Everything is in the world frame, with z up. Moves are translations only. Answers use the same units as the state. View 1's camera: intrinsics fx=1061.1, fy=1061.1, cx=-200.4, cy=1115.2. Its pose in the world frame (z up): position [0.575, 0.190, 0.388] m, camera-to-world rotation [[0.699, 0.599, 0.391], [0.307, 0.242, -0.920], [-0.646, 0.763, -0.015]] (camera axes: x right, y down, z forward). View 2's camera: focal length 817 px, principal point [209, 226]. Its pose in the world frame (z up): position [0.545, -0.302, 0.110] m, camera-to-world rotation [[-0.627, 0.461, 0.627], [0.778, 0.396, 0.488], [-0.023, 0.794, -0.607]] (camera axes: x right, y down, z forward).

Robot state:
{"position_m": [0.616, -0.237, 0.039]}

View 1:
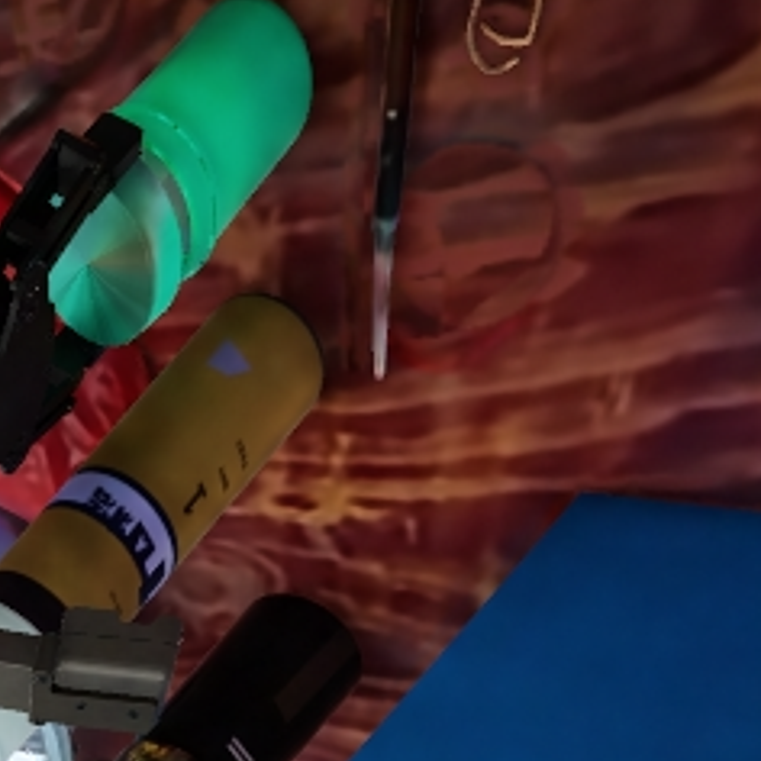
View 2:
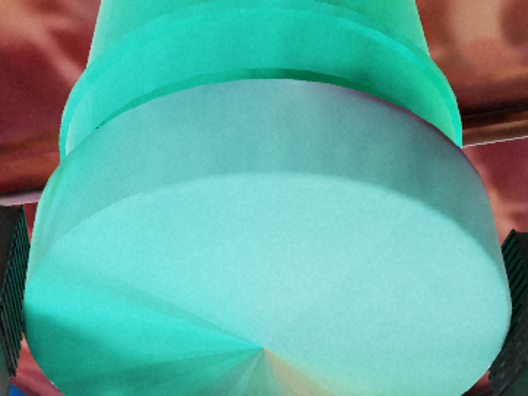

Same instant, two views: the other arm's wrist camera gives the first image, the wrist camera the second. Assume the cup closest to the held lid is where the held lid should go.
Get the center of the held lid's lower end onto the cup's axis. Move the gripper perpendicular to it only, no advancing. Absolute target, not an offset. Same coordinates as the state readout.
[0.617, -0.237, 0.039]
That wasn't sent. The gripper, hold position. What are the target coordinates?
[0.616, -0.237, 0.039]
